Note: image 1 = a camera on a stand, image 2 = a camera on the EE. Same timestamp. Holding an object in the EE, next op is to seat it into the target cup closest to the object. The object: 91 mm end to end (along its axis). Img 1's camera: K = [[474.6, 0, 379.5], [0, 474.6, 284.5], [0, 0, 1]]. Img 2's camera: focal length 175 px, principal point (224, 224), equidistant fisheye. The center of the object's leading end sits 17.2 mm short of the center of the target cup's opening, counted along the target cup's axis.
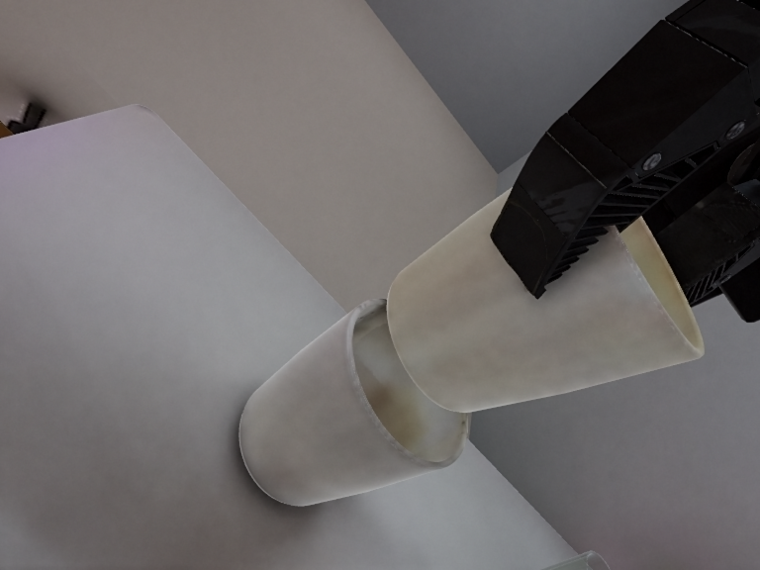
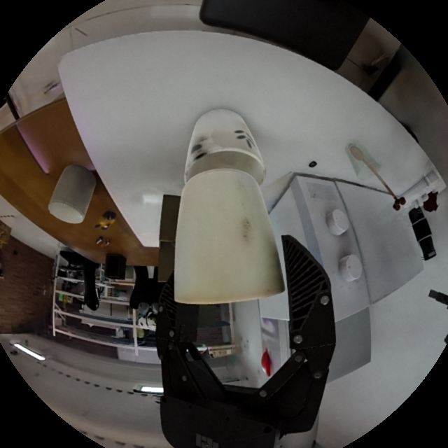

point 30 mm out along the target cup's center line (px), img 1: (467, 347)
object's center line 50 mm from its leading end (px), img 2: (225, 244)

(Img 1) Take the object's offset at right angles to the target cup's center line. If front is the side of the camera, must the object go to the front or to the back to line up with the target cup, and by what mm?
To the front, 2 mm.

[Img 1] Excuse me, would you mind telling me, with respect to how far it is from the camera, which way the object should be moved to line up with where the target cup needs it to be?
Nearer the camera
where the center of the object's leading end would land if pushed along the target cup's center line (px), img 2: (219, 175)
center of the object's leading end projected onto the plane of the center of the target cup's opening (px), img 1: (405, 355)
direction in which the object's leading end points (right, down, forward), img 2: [-0.09, -0.93, 0.35]
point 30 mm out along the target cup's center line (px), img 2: (228, 206)
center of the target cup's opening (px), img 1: (413, 376)

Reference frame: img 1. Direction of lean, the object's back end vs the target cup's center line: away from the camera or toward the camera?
toward

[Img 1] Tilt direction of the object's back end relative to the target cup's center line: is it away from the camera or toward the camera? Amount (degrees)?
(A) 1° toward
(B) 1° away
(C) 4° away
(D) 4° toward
D
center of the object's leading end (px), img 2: (220, 190)
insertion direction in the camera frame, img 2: [-0.07, -0.90, 0.43]

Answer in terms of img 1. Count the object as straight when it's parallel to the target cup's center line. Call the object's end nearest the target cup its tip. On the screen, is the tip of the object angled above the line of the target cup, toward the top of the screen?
Yes
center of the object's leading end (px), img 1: (434, 339)
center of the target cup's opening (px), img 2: (225, 180)

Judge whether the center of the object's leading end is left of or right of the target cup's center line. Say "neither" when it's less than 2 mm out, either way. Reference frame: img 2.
left

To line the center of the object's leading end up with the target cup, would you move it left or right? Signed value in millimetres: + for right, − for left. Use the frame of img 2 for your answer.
+6
